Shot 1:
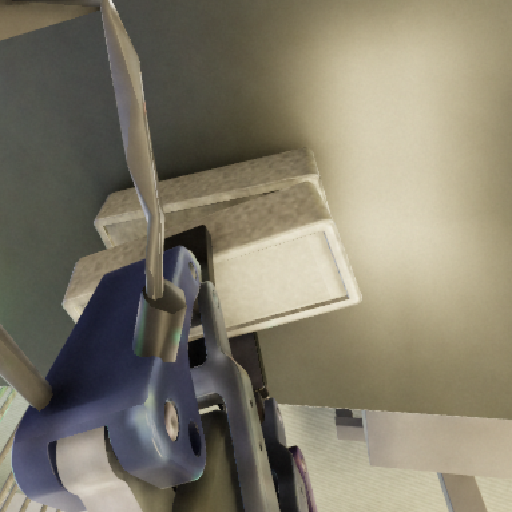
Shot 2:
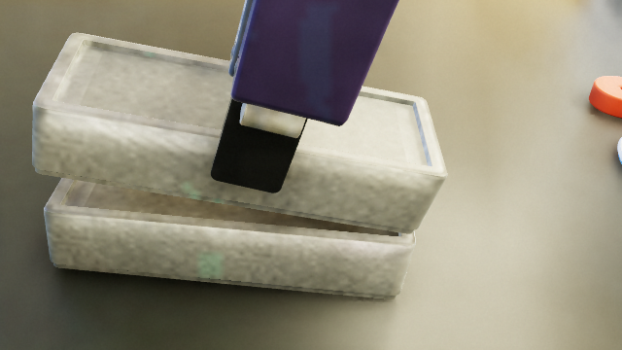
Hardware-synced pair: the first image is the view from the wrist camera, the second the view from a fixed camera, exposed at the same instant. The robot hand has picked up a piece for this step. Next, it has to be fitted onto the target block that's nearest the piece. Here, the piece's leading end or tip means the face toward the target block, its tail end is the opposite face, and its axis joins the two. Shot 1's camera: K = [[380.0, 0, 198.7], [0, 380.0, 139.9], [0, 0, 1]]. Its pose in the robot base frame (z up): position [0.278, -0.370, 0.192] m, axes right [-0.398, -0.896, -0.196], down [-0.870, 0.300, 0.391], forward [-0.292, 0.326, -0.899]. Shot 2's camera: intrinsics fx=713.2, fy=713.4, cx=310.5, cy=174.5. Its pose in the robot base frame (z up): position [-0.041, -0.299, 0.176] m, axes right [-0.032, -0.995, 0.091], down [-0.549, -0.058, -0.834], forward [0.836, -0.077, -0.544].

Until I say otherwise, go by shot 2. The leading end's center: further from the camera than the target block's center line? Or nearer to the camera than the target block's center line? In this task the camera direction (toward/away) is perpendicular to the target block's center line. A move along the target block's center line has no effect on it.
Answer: Nearer

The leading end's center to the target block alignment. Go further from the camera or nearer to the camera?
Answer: Further

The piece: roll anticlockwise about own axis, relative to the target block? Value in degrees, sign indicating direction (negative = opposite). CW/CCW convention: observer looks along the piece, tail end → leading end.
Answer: 4

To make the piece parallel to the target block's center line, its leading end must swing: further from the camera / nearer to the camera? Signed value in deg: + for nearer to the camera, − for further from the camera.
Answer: 4

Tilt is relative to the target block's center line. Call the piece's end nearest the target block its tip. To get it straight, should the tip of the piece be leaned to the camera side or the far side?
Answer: Lean it 4° to the camera side.

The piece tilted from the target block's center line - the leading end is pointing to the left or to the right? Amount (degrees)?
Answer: Left, 7°

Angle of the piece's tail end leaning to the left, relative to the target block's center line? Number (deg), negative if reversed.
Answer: -7

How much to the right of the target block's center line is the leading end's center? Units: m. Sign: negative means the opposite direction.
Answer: -0.0012

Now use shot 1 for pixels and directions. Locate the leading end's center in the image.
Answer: [205, 255]

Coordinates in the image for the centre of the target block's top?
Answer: [209, 237]

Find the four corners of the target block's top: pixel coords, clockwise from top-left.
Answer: [90, 220], [319, 171], [342, 255], [124, 286]

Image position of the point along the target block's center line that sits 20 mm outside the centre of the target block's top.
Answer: [201, 262]

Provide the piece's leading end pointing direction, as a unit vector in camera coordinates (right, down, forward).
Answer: [0.05, -0.41, 0.91]

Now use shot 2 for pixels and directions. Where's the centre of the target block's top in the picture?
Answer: [238, 188]

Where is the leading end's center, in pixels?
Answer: [235, 165]

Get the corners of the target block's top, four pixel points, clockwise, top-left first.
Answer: [83, 137], [406, 168], [418, 246], [38, 211]

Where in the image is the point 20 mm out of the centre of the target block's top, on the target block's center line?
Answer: [240, 140]

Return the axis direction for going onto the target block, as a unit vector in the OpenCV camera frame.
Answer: [-0.09, 0.83, 0.54]

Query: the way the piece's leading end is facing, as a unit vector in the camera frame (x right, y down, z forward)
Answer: [-0.22, 0.78, 0.59]

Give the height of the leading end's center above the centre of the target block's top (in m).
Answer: 0.0112 m

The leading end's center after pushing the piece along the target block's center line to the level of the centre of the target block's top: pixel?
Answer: [234, 192]

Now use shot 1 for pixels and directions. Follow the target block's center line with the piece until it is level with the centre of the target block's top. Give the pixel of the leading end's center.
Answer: [209, 241]

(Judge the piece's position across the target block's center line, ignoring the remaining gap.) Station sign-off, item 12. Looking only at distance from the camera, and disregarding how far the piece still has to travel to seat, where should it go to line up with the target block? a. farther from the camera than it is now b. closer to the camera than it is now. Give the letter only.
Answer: b

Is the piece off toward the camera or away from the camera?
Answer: away from the camera
